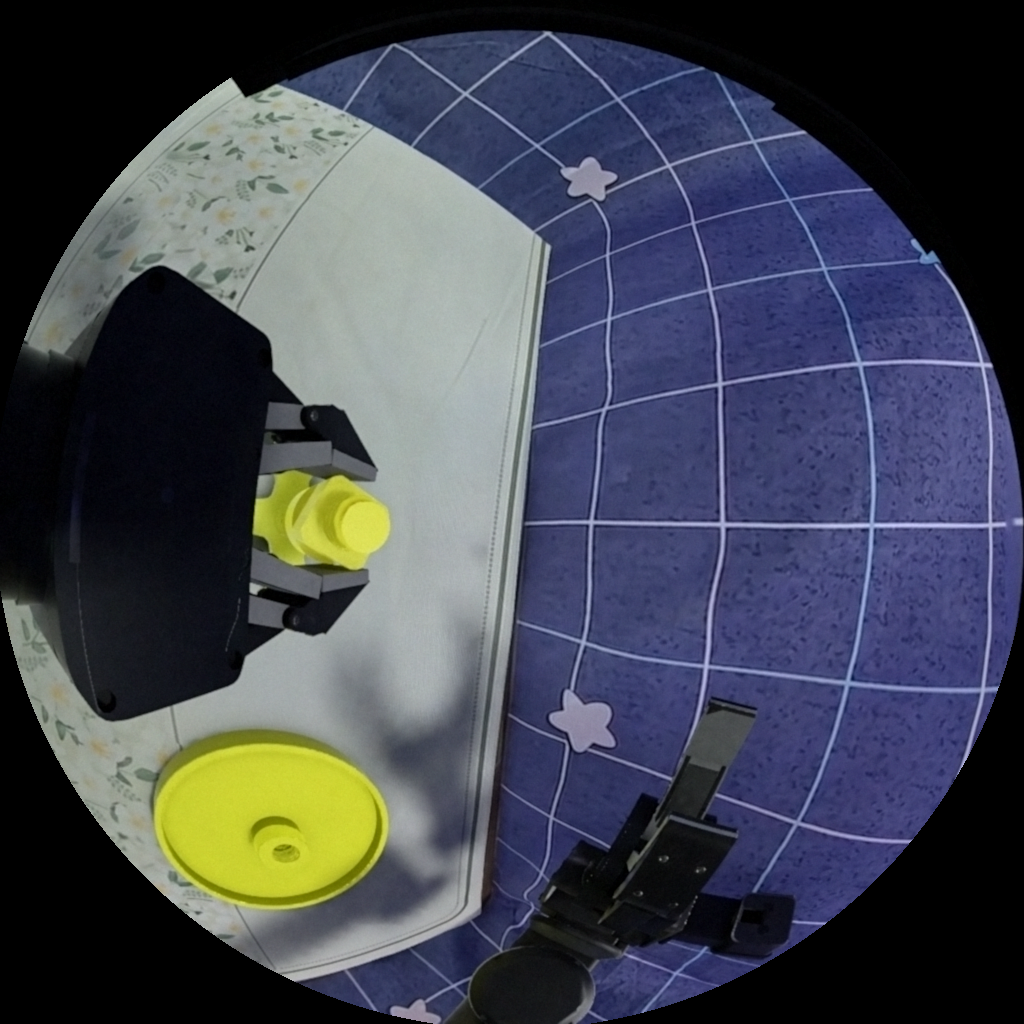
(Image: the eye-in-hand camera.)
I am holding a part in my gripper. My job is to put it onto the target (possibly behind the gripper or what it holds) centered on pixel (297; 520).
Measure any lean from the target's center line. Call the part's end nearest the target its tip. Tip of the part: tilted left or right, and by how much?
Right by 4°
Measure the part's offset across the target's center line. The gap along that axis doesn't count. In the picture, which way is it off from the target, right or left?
right
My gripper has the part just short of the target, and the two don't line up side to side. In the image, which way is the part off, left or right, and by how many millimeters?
Right, 12.6 mm
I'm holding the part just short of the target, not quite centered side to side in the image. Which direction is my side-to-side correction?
Leftward.
